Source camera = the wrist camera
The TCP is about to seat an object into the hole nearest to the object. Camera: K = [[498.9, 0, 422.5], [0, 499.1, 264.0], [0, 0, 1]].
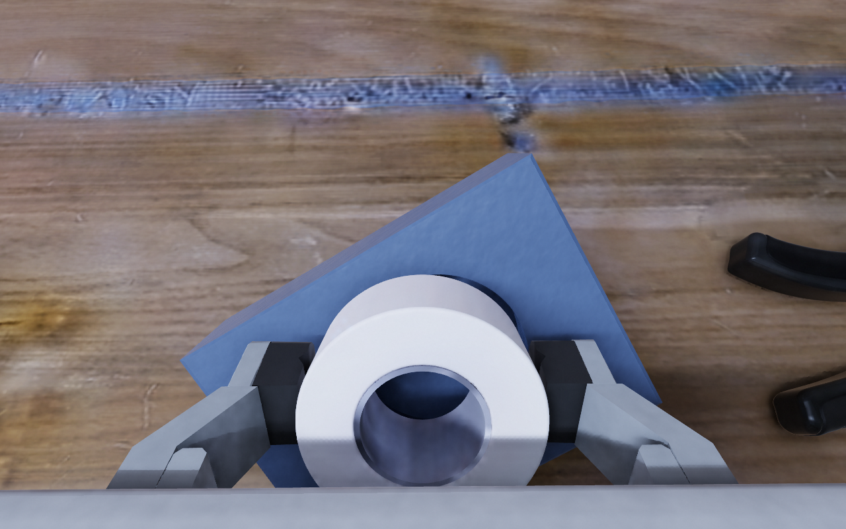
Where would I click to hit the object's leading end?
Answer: [422, 373]
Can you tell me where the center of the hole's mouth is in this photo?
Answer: [438, 362]
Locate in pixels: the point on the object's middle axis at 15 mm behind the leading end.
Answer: [422, 404]
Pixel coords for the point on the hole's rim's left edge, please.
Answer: [347, 369]
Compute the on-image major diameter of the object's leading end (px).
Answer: 207
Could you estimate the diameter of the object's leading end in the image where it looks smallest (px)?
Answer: 189
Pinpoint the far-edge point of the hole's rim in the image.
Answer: [443, 444]
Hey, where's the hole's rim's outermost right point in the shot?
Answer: [528, 356]
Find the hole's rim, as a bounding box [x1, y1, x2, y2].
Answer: [347, 274, 528, 444]
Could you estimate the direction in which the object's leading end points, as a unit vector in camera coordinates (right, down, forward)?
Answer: [0.00, -0.25, 0.97]
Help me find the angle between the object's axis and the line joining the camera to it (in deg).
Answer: 27
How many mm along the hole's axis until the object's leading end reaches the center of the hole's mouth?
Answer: 20 mm
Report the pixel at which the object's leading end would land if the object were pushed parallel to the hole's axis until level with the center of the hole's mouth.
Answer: [421, 345]
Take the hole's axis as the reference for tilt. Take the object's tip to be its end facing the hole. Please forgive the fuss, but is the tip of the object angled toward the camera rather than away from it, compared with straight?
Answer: Yes
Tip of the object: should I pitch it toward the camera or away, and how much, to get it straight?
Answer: Away, 2°
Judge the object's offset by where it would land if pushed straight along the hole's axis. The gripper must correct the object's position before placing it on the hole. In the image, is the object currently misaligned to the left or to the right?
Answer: To the left
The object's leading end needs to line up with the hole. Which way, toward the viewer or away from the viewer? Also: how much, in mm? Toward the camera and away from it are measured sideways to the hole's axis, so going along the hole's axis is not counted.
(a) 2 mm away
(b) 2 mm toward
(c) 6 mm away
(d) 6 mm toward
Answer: c
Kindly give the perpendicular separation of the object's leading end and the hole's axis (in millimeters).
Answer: 7
